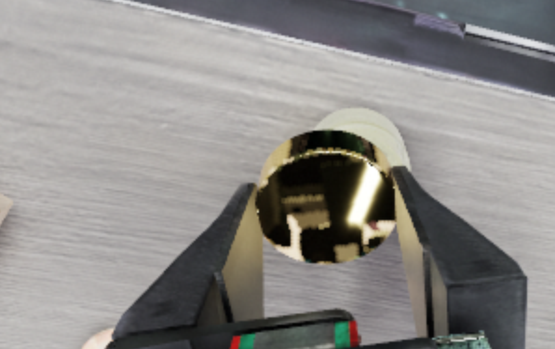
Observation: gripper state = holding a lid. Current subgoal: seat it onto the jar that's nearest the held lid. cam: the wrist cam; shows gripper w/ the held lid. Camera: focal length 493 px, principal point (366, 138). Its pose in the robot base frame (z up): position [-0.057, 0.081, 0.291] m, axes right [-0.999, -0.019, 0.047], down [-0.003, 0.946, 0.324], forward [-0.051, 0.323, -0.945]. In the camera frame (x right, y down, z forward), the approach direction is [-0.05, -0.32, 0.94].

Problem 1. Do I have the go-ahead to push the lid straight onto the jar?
No. Tilt the lid's back end 2° left and 11° closer to the camera, pivoting on its leading end. Move the lid 13.2 mm right and 11.5 mm farther from the camera. Then slide it straight on.
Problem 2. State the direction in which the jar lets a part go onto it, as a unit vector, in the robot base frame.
[0.00, 0.00, -1.00]
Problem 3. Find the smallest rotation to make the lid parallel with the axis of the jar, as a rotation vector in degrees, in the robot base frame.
[11, 2, 0]
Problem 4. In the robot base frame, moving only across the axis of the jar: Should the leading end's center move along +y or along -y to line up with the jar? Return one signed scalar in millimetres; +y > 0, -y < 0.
11.3
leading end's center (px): (327, 188)
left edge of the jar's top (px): (306, 186)
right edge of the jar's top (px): (408, 185)
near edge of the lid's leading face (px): (326, 129)
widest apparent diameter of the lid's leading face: 135 px
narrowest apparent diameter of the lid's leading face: 110 px
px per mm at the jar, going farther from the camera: 1.9
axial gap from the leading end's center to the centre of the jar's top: 27.5 mm
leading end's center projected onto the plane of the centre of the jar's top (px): (329, 163)
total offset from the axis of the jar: 17.5 mm
